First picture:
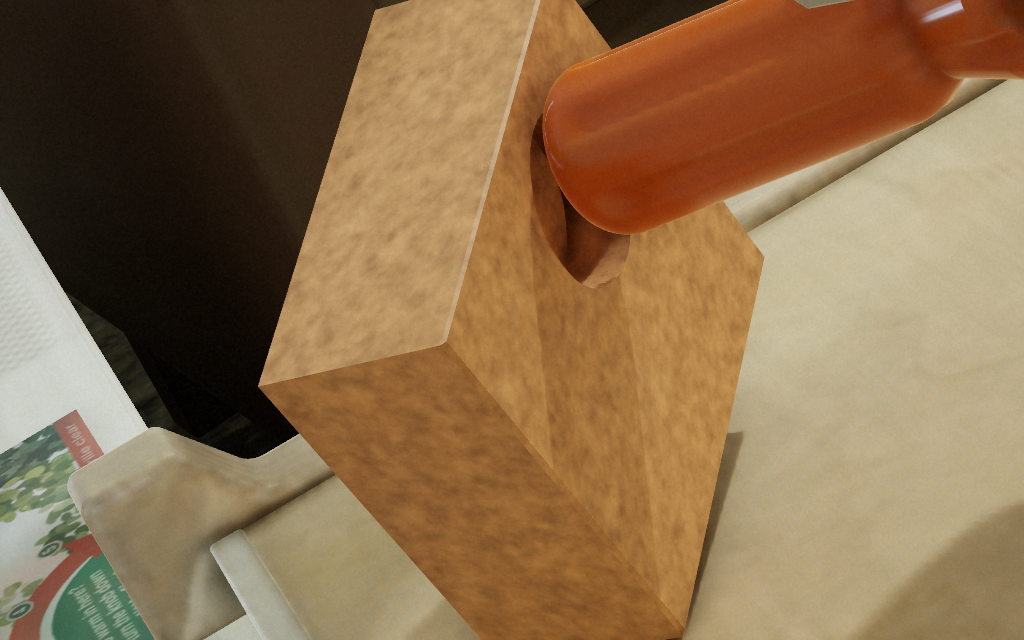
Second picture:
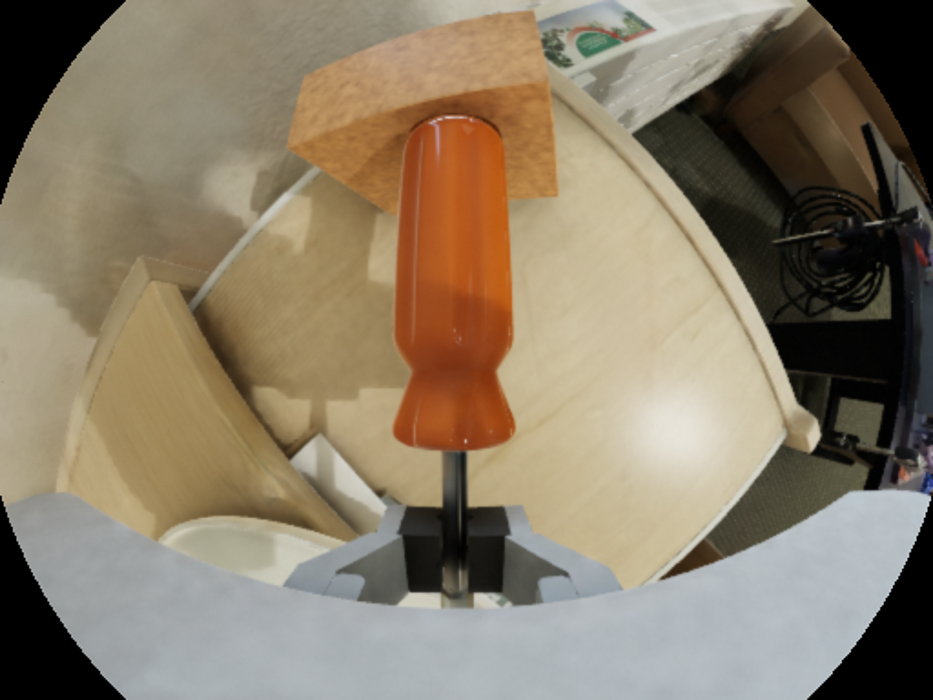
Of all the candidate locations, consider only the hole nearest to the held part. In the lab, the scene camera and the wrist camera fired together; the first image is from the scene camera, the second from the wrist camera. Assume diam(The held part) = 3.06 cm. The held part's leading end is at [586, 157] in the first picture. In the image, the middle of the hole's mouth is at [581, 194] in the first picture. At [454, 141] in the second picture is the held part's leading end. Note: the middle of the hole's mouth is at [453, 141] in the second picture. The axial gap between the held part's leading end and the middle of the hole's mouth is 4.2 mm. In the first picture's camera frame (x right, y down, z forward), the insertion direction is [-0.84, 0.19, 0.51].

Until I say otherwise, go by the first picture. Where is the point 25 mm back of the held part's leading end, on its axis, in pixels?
[706, 108]
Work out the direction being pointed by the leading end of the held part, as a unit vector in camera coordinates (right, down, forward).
[-0.77, 0.30, 0.56]
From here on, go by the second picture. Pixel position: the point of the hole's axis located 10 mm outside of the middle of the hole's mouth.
[454, 166]
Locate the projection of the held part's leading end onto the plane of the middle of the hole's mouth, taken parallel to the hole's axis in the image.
[454, 131]
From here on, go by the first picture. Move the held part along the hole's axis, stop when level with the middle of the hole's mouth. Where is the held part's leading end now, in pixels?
[565, 162]
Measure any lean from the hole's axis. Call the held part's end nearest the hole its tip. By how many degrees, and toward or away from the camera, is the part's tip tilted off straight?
4 degrees, away from the camera.
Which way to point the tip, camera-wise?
Toward the camera.
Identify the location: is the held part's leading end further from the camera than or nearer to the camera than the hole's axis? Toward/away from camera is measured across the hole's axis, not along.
nearer
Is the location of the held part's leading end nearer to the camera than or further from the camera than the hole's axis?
nearer
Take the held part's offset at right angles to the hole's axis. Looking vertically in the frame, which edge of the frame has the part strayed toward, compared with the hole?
The top edge
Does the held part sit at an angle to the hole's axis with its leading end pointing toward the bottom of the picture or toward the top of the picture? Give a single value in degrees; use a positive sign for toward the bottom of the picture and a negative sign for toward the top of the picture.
+7
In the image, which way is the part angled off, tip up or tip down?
Tip down
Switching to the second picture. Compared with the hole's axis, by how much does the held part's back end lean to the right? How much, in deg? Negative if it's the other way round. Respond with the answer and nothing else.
-1
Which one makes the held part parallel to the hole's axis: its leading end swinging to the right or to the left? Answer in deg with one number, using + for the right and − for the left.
-1
